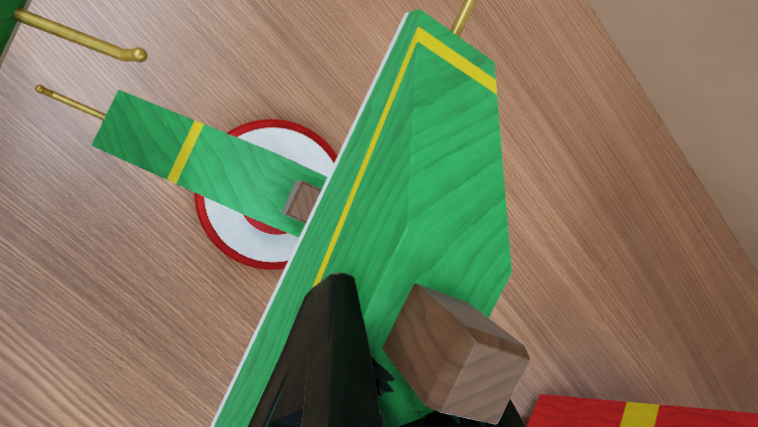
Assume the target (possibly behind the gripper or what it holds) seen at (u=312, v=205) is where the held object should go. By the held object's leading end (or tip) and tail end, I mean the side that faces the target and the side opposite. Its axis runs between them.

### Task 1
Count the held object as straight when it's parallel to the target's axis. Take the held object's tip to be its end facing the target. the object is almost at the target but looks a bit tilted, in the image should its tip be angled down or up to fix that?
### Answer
its tip should be angled down.

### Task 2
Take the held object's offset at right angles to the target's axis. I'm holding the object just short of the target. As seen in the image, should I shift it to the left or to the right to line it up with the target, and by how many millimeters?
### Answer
To the left, 3.5 mm

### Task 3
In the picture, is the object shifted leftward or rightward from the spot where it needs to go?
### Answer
It's shifted rightward.

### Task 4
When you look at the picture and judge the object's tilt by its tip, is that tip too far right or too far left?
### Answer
The tip is too far left.

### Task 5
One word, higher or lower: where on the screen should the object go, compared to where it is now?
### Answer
higher

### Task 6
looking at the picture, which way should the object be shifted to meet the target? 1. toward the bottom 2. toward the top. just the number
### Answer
2

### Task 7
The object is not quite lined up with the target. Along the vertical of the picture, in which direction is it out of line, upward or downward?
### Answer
Downward
